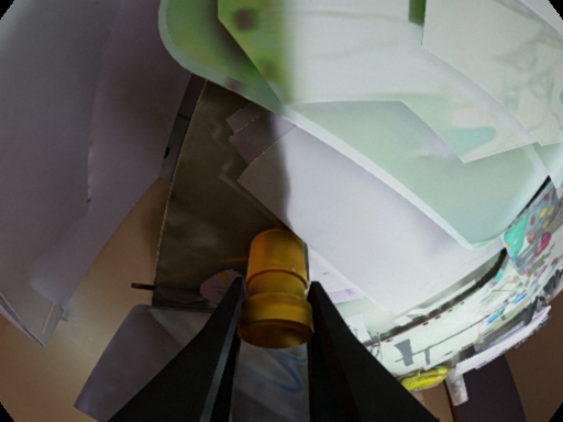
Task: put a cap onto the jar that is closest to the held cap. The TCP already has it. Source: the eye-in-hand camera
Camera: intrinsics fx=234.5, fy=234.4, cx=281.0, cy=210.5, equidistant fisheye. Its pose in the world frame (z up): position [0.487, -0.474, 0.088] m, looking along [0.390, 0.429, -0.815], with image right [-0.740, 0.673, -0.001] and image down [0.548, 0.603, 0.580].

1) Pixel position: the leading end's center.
(275,311)
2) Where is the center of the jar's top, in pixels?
(276,308)
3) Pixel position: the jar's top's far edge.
(275,321)
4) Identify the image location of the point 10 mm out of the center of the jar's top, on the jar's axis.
(275,329)
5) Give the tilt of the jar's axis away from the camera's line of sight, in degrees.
59
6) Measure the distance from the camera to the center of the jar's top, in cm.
10.0 cm
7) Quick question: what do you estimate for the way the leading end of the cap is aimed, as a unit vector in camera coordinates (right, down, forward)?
[0.00, -0.58, 0.82]
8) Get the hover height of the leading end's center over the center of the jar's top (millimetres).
3.1
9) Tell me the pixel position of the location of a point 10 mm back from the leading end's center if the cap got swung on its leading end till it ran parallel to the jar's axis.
(275,334)
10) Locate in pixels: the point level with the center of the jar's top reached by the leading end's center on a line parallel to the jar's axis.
(276,305)
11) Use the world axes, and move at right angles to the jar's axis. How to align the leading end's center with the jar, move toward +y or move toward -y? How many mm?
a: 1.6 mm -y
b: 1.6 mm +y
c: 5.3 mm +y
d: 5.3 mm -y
b
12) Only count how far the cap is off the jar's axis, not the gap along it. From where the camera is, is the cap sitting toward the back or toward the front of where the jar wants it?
front
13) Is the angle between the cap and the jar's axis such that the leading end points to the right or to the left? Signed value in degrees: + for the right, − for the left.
0
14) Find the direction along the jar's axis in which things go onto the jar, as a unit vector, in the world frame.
[0.00, 0.00, -1.00]
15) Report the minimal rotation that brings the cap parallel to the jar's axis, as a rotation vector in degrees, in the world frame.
[0, 0, 0]
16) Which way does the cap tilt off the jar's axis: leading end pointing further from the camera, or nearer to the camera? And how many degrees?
0°
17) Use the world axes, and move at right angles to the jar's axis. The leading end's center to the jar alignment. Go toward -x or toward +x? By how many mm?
1.5 mm +x
